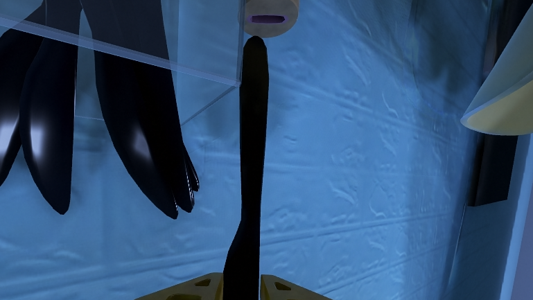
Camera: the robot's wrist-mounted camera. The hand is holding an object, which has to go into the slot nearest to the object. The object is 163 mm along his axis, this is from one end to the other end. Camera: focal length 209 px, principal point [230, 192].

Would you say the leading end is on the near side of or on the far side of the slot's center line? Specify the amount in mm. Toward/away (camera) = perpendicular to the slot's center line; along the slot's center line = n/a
Far side, 0.5 mm
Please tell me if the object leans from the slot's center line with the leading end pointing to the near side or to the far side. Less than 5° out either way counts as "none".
Far side
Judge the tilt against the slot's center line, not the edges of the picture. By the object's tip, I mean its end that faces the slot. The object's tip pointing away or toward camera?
away
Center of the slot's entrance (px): [267, 19]
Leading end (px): [255, 37]
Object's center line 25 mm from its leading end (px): [252, 89]
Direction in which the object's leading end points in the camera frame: [0.06, -1.00, 0.05]
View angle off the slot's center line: 56.2°
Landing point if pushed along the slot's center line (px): [256, 20]
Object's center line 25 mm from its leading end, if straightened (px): [252, 92]
